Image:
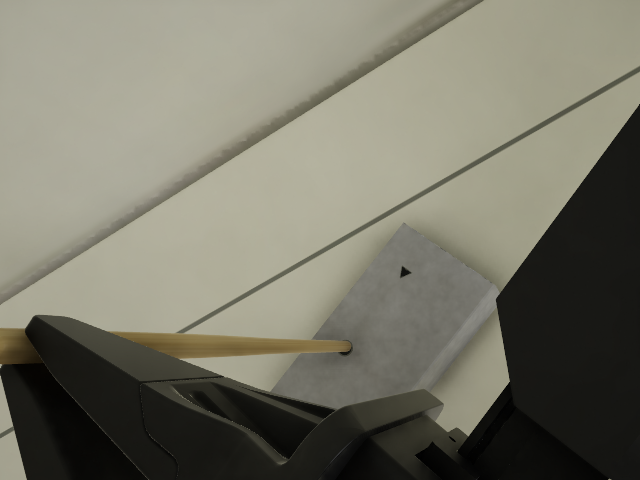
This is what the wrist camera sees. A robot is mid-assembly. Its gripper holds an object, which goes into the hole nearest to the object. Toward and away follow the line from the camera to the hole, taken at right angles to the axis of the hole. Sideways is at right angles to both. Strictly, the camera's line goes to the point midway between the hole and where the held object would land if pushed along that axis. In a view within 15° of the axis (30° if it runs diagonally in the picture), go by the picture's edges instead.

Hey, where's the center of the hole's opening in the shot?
x=345, y=348

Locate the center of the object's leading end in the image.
x=346, y=346

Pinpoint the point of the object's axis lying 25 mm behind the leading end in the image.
x=327, y=346

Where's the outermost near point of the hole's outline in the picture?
x=350, y=351

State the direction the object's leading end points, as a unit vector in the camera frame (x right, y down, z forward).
[0.37, 0.15, 0.92]

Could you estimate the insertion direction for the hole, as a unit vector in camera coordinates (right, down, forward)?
[0.38, 0.33, 0.87]

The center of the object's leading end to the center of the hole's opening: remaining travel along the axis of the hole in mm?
2.1 mm

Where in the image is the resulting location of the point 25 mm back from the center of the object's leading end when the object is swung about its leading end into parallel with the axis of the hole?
x=326, y=335

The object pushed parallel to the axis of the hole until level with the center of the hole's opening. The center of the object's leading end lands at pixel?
x=348, y=347

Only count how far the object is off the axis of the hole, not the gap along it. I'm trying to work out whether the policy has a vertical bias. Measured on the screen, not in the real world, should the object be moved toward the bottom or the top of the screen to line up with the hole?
Bottom

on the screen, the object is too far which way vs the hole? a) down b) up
b

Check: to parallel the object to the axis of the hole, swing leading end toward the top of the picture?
No

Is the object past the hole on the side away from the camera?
No

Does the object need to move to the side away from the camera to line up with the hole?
Yes

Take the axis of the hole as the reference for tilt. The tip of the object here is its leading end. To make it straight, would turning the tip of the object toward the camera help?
Yes

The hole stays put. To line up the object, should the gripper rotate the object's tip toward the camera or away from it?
Rotate the tip 5° toward the camera.
